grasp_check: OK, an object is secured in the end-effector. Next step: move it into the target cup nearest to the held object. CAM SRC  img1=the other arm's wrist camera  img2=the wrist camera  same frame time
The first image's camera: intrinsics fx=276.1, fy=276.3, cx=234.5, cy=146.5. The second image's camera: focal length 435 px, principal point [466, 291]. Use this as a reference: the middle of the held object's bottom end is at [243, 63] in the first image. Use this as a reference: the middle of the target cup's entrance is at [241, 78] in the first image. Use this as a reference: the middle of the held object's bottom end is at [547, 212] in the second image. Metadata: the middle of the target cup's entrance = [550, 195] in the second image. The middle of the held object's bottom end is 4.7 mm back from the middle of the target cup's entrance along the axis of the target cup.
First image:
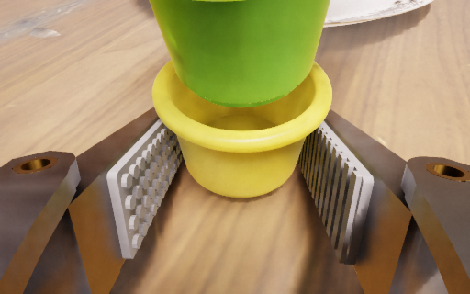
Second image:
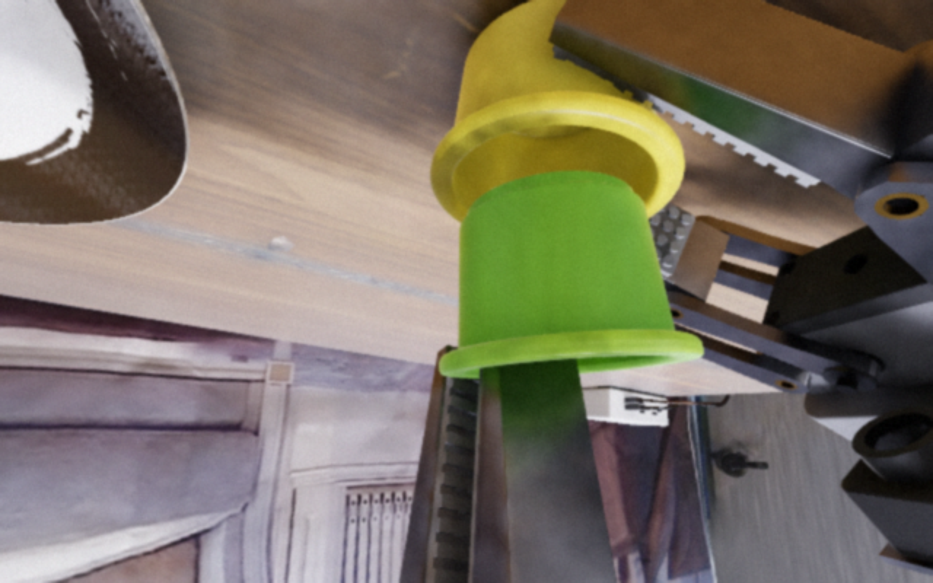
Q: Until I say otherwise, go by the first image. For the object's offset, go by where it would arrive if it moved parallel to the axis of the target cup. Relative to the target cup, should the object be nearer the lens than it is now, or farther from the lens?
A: Nearer
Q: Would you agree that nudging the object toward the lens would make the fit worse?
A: No
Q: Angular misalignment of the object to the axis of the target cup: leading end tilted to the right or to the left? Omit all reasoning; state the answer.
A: right
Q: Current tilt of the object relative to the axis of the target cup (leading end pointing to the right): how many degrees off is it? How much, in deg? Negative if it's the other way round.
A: 3
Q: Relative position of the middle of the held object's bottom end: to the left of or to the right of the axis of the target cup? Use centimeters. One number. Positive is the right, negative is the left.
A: 0.04
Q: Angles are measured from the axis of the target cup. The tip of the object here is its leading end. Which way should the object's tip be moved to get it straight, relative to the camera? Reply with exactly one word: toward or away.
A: toward
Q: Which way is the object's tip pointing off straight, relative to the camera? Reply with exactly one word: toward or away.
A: away
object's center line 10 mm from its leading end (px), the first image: [242, 32]
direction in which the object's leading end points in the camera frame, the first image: [0.06, 0.58, 0.81]
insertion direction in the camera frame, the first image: [0.00, 0.68, 0.73]
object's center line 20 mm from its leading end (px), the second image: [557, 300]
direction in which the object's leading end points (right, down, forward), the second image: [-0.05, -0.97, 0.25]
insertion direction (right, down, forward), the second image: [0.07, -0.94, 0.32]
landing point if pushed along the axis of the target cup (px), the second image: [547, 193]
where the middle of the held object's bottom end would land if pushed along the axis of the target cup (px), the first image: [243, 77]
